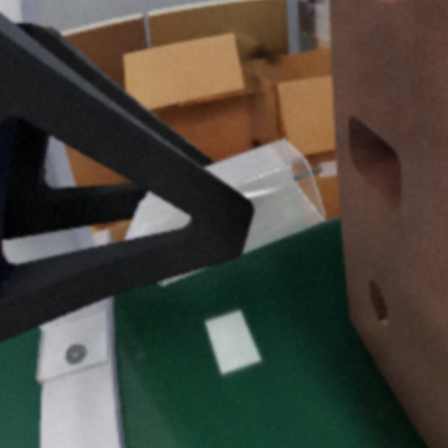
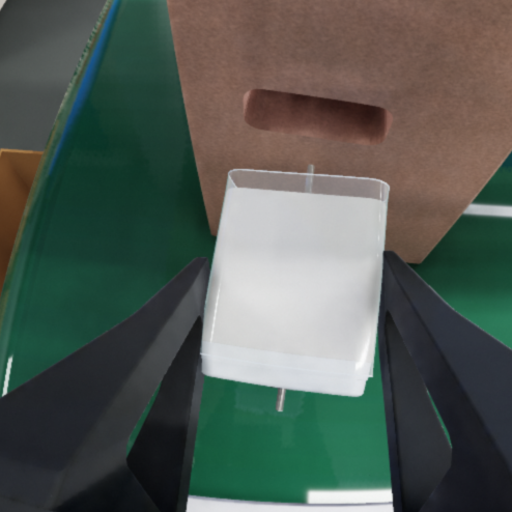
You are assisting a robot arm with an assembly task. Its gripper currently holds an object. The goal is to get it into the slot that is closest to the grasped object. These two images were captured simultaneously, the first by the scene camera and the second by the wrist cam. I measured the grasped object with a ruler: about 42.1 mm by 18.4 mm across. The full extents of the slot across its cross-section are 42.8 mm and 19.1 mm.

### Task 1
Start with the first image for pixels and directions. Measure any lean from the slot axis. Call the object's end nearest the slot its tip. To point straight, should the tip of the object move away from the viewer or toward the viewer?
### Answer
away
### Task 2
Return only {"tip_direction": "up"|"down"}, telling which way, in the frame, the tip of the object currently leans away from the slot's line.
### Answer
{"tip_direction": "up"}
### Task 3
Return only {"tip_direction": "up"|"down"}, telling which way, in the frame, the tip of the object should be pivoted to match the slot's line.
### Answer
{"tip_direction": "down"}
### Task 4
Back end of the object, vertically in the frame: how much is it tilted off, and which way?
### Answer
8°, down
